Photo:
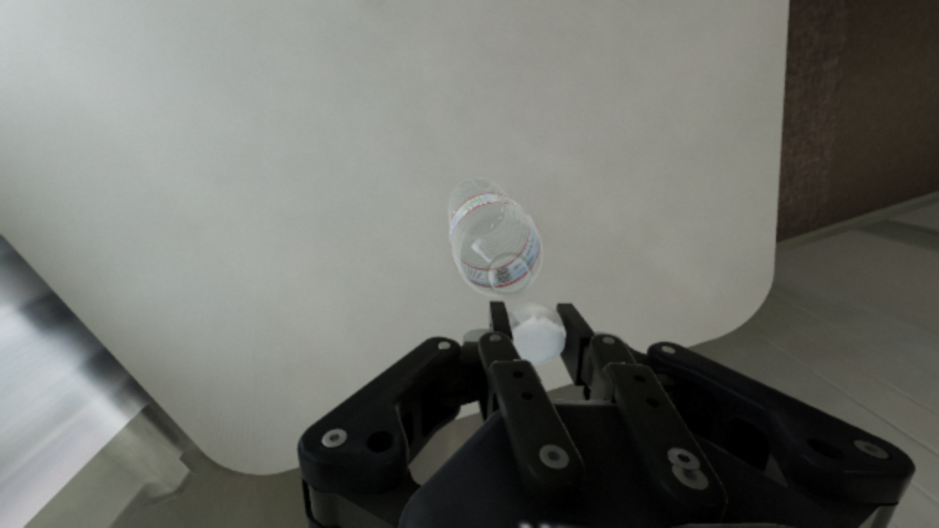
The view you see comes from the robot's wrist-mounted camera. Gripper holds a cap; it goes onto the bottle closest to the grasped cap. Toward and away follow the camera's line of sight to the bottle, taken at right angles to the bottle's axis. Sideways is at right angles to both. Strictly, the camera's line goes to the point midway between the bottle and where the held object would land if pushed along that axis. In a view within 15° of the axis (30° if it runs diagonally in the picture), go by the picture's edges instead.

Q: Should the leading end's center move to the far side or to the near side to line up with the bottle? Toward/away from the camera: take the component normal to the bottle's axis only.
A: near side
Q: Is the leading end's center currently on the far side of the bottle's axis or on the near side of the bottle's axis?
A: far side
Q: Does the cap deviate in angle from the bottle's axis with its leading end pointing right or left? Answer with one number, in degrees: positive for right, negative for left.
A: +5
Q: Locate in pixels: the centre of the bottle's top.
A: (512, 282)
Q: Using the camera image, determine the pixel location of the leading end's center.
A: (531, 327)
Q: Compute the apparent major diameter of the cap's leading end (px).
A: 61 px
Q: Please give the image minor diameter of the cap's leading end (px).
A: 50 px
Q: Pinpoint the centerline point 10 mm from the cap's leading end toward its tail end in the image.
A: (535, 340)
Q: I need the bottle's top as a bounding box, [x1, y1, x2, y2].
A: [492, 263, 532, 300]
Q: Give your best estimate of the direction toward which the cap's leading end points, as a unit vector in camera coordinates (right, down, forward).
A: [0.00, -0.40, 0.92]
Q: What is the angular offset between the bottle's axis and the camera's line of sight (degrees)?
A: 28°
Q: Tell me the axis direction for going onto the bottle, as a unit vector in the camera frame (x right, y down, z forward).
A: [-0.09, -0.38, 0.92]
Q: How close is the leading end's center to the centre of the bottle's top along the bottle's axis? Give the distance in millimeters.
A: 33.9 mm
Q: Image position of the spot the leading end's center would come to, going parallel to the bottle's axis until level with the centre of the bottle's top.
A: (516, 294)
